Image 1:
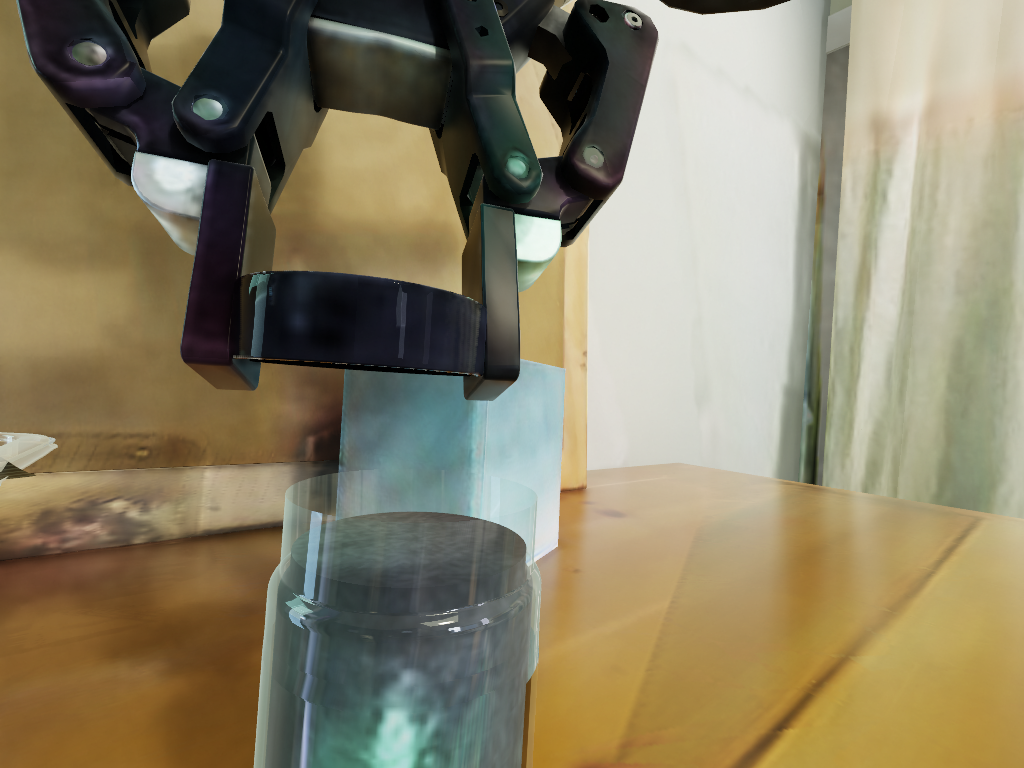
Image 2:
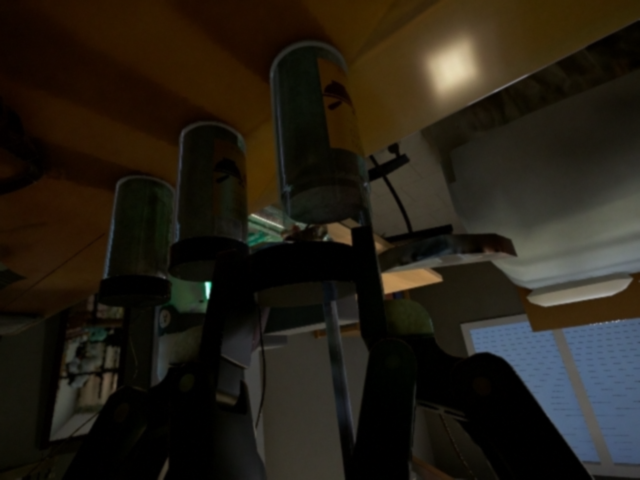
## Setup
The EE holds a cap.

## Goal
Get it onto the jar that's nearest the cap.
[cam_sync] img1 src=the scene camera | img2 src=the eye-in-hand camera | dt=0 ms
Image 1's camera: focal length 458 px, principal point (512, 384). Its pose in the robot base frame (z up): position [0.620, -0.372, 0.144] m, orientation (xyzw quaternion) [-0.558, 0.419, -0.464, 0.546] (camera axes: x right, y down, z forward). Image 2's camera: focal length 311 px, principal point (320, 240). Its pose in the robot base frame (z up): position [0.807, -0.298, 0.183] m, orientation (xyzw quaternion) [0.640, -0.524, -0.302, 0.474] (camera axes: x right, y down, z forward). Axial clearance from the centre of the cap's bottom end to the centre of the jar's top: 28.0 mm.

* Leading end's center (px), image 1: (366, 368)
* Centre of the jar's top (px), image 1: (415, 540)
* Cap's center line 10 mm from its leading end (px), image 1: (369, 316)
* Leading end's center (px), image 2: (301, 261)
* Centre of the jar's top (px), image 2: (326, 207)
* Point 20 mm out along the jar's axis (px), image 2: (331, 249)
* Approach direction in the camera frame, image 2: [-0.11, -0.92, 0.37]
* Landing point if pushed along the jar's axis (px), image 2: (295, 197)
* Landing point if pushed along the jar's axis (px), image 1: (355, 517)
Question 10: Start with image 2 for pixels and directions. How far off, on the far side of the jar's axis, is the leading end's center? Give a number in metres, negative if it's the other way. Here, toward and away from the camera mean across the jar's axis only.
-0.012
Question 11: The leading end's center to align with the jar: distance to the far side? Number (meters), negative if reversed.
0.012
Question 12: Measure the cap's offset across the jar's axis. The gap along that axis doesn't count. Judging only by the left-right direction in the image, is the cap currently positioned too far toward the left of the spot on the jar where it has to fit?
Yes
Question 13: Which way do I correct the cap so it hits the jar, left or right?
right
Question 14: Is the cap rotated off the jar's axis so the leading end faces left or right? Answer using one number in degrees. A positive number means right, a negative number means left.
0
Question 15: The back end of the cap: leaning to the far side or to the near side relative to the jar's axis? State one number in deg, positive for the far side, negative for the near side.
1
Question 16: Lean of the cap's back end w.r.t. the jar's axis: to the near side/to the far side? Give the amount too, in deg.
1 degree to the far side
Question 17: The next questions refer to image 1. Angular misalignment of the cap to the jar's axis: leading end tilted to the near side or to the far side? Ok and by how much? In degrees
1 degree to the far side
